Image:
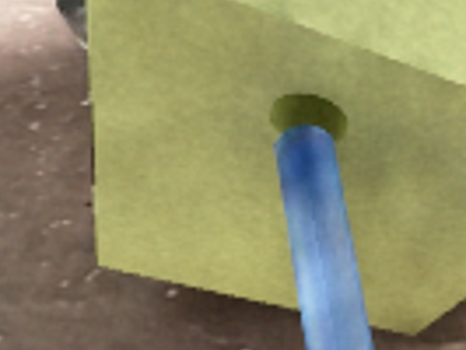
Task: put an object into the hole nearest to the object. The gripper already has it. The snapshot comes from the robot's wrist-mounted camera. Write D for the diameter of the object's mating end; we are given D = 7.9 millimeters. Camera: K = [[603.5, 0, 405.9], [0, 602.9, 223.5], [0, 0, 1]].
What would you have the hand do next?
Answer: Tilt the object's rear end 19 degrees left and 11 degrees toward the camera, pivoting on its leading end. Move the object 2.6 mm away from the camera. Then push it straight in.
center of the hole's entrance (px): (308, 120)
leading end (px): (302, 134)
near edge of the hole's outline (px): (314, 94)
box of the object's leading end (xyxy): [272, 121, 331, 147]
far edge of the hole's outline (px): (304, 144)
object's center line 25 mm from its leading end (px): (334, 317)
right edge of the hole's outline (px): (348, 129)
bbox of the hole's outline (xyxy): [269, 93, 348, 145]
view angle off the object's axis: 65 degrees
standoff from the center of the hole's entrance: 4.7 mm
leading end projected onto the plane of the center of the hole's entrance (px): (307, 108)
